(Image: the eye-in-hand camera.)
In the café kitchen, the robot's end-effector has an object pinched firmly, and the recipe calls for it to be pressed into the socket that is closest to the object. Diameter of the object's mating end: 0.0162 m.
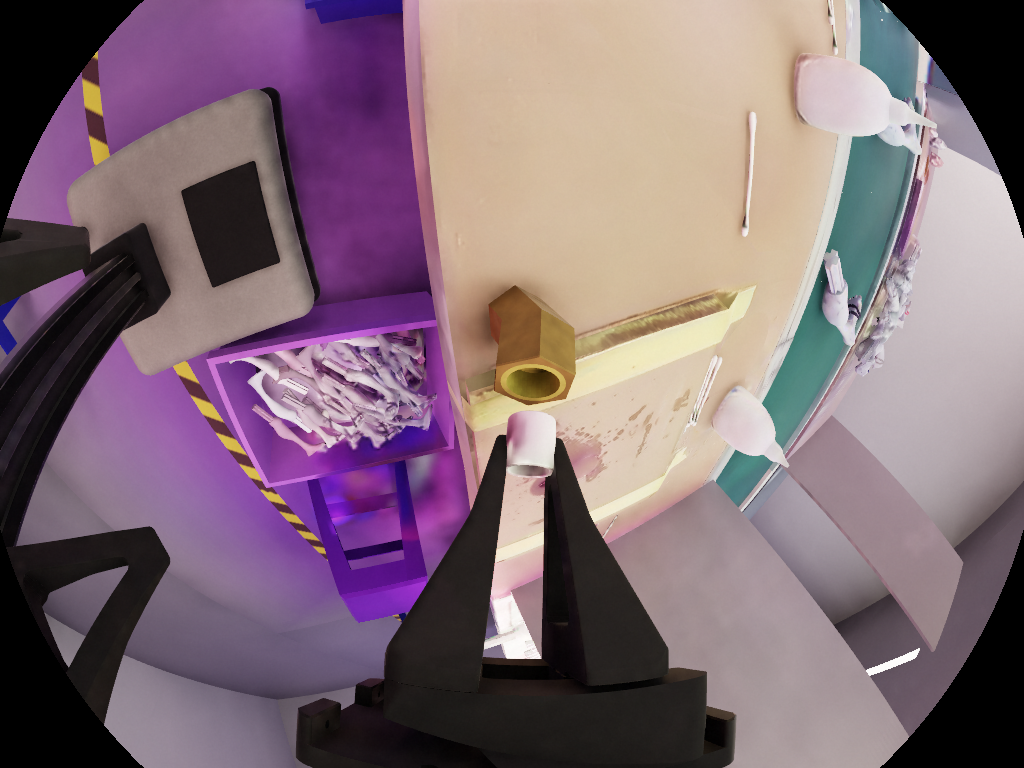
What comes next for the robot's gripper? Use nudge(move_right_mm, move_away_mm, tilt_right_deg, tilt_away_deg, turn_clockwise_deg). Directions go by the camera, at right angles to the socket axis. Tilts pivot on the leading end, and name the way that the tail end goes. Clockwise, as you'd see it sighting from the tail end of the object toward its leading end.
nudge(-0.2, -8.6, 0, -4, 0)
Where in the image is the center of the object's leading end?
x=531, y=420
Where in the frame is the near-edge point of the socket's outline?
x=533, y=367
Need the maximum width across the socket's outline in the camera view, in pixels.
54 px
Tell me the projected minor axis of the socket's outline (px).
30 px
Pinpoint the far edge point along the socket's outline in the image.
x=532, y=398
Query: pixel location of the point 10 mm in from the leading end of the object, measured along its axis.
x=530, y=448
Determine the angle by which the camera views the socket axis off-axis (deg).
56 deg
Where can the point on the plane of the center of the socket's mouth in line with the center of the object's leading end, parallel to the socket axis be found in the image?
x=533, y=397
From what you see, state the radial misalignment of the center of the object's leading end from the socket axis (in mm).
8.6 mm
